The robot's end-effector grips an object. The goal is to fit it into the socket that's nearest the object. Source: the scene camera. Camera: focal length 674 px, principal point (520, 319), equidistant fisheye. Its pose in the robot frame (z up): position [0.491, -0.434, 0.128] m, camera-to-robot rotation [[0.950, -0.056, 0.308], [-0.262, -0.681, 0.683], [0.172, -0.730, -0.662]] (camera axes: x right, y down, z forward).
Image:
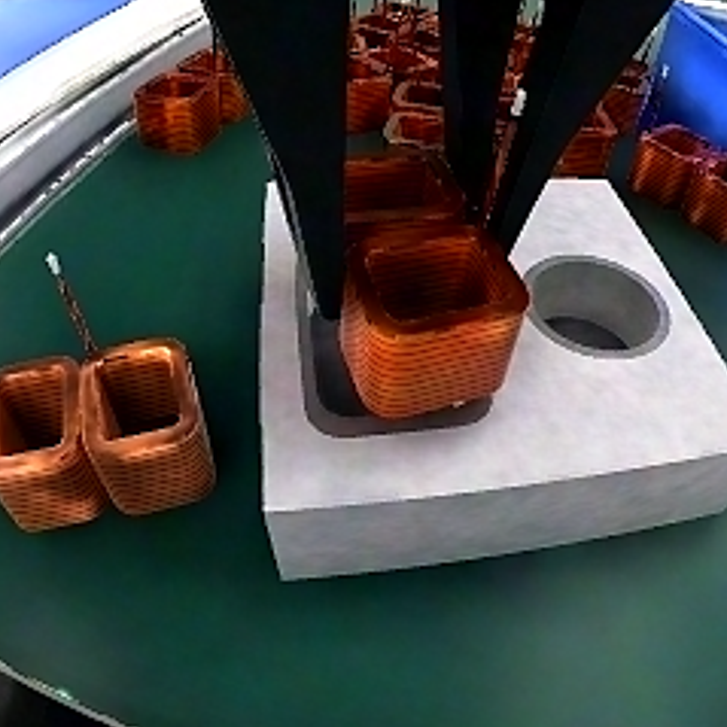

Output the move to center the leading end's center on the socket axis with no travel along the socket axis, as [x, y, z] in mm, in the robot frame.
[-3.0, 3.5, 0.0]
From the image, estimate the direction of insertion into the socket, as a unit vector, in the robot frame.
[0.00, 0.00, -1.00]
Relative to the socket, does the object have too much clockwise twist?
No.
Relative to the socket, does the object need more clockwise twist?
Yes.
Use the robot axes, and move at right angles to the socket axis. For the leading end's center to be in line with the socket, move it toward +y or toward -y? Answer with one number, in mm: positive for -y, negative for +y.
-3
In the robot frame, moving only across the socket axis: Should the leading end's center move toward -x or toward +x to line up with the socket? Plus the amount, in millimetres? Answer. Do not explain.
-x, 3 mm
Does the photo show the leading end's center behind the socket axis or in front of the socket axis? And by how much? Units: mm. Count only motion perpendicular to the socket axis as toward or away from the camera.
in front, 3 mm
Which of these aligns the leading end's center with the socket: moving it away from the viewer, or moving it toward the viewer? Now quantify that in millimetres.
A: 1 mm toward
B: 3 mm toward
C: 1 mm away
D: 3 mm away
D
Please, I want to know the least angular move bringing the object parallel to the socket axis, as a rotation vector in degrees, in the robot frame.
[-3, -1, 0]
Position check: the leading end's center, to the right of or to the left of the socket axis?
right
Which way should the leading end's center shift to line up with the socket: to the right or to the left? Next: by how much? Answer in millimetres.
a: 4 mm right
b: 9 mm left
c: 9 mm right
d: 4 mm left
d
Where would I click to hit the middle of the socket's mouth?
(381, 314)
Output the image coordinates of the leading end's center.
(398, 309)
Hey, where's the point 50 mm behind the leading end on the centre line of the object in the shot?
(426, 94)
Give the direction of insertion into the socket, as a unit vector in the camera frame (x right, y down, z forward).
[-0.17, 0.73, 0.66]
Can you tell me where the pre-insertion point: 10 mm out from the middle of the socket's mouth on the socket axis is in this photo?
(383, 278)
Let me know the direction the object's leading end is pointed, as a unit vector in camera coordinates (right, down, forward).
[-0.20, 0.69, 0.70]
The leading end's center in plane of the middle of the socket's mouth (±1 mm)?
no
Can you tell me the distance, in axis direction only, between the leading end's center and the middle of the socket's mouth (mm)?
4 mm
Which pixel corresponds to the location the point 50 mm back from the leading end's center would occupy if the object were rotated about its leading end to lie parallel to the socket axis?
(418, 87)
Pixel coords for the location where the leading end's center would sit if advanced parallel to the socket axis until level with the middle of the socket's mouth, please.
(397, 324)
